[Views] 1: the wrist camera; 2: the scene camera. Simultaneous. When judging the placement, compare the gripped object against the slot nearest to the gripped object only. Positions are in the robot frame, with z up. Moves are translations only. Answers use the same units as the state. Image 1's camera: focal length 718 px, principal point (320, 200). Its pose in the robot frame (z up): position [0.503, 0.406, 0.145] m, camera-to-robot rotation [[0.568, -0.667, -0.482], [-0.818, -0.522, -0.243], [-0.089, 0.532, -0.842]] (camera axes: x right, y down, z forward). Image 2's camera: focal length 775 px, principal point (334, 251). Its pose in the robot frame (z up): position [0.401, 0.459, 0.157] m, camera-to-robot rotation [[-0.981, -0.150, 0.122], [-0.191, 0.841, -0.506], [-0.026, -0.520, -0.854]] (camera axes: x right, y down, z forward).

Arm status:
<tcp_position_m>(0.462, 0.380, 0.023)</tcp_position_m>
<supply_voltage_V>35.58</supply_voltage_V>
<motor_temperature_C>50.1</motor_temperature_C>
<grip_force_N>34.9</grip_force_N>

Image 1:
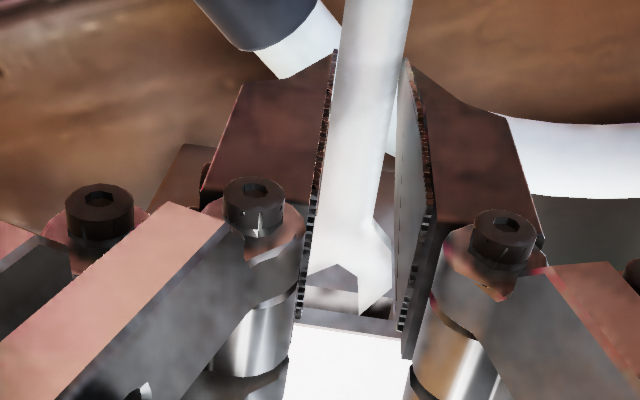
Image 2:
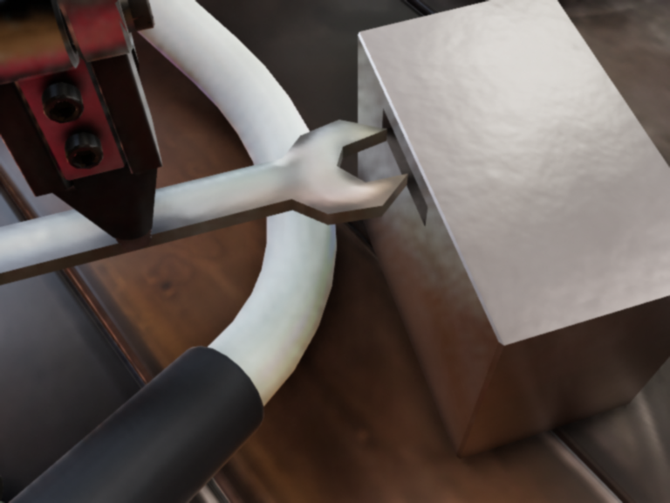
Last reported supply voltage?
35.58 V
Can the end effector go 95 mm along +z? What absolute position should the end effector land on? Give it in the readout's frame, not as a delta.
(0.462, 0.380, 0.118)
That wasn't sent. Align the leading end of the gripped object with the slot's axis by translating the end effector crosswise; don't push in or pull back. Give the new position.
(0.462, 0.380, 0.019)
